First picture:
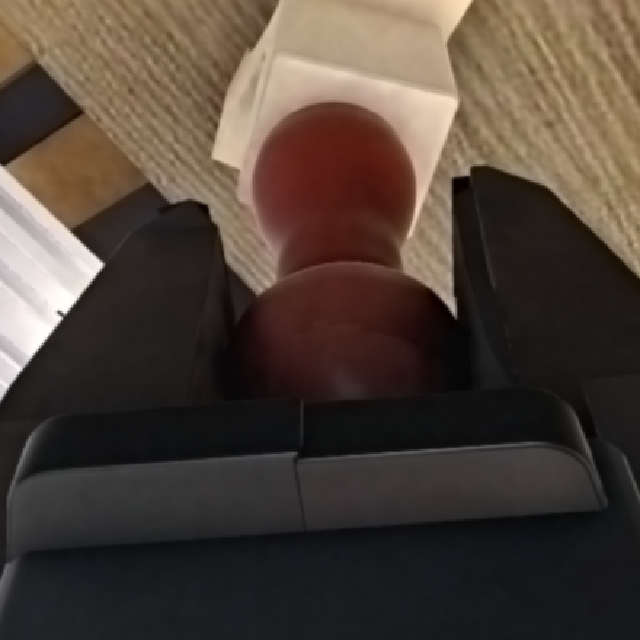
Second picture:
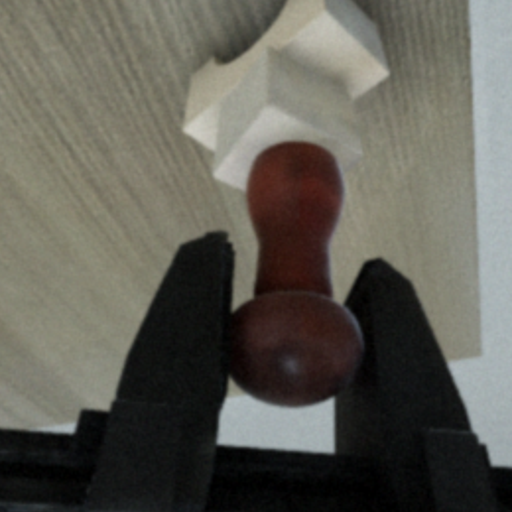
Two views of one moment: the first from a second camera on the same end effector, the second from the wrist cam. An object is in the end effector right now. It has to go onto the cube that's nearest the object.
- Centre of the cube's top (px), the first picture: (345, 154)
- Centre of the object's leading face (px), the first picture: (332, 167)
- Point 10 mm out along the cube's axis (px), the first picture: (345, 189)
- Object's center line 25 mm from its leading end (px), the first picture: (339, 261)
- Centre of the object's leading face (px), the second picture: (296, 172)
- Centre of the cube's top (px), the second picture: (286, 167)
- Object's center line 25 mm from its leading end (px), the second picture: (294, 253)
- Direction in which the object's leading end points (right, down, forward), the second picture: [0.01, -0.68, 0.74]
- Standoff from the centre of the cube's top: 2.3 mm
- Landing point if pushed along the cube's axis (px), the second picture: (295, 166)
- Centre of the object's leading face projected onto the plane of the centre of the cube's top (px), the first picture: (332, 159)

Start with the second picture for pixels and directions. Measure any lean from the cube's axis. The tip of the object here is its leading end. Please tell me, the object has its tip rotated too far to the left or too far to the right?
Too far to the right.

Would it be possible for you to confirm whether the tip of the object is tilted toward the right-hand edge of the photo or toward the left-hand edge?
It is tilted toward the right-hand edge.

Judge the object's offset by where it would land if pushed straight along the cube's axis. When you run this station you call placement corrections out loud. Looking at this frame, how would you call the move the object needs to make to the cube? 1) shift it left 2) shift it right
1

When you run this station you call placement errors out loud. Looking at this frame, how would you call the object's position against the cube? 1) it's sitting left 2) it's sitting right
2

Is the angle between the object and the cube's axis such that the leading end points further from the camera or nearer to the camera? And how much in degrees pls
2 degrees nearer

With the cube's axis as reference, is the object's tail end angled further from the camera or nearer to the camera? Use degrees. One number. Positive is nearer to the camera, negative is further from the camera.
-2

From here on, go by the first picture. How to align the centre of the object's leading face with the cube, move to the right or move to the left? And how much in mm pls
2.1 mm right

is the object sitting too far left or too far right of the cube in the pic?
too far left
